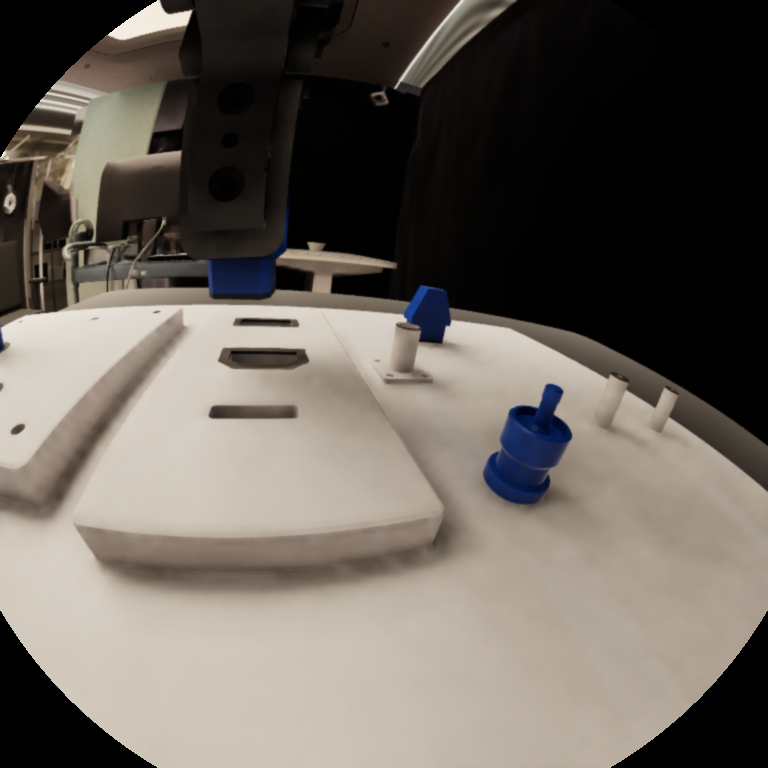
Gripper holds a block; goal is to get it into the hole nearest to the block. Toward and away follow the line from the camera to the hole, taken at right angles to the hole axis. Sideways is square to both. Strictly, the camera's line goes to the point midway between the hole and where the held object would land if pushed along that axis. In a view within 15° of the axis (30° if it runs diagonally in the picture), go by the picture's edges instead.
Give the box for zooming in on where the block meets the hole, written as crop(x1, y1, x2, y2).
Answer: crop(140, 180, 350, 390)
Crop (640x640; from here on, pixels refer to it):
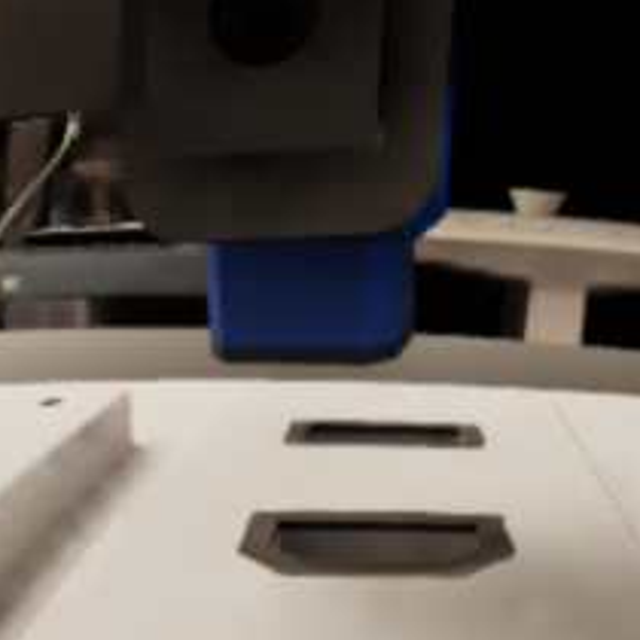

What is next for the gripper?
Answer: Tilt the block's upper end 5° right and 8° away from the camera, pivoting on its leading end. Move the block 6.0 mm right and 3.3 mm toward the camera. Then guide it straight in.

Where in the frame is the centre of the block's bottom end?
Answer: (308, 349)

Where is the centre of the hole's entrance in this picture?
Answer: (373, 540)

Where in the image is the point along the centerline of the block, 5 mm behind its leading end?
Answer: (307, 290)

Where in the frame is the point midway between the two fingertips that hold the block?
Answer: (303, 108)

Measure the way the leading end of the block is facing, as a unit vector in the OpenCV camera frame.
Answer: [-0.14, 0.83, 0.54]

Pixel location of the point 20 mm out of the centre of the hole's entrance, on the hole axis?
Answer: (383, 304)

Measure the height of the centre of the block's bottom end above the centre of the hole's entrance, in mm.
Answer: 15.8 mm

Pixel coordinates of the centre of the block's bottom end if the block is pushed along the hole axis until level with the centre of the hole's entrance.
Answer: (306, 528)

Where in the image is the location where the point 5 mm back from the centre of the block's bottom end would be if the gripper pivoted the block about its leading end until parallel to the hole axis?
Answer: (312, 289)
